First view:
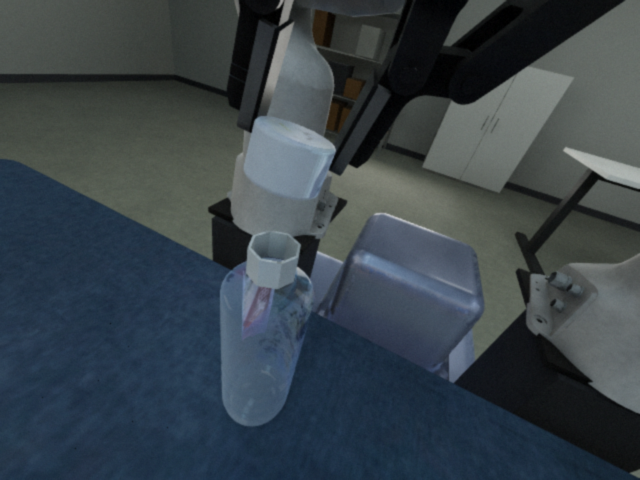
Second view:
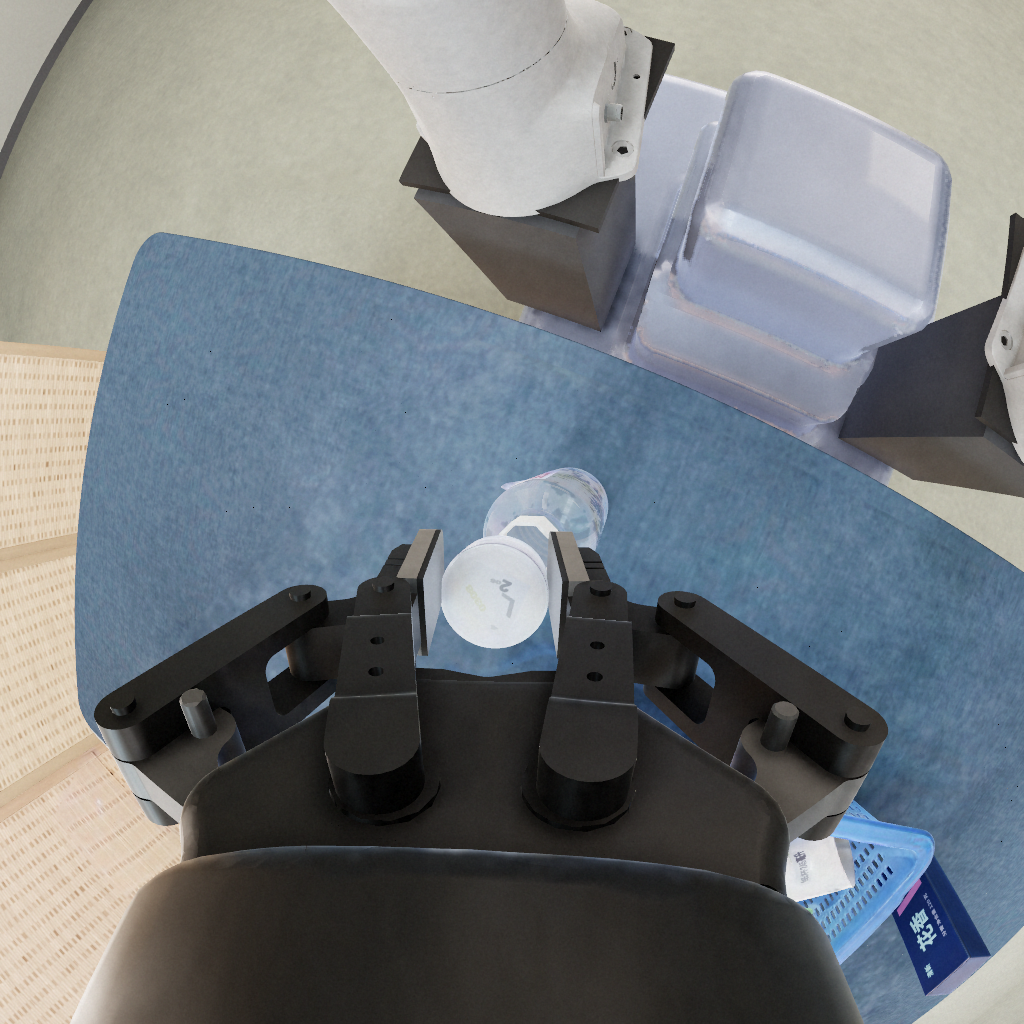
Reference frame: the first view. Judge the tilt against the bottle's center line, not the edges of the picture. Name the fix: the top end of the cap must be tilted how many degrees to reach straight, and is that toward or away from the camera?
3.1 degrees toward the camera
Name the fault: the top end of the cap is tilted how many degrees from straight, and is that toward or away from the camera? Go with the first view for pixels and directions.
3.1 degrees away from the camera
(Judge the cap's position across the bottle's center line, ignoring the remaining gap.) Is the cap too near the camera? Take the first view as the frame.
Yes
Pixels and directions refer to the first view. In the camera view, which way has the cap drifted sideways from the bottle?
To the left
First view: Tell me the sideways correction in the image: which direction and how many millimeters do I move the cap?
Right, 0.9 mm
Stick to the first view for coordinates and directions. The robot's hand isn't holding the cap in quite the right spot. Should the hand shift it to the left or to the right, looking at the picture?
It should shift it to the right.
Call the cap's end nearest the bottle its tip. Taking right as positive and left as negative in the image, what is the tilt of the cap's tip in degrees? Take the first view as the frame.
-9.3°
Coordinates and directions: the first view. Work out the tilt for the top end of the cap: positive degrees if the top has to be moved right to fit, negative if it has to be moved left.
-9.3°
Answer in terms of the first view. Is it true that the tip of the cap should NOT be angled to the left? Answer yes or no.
yes
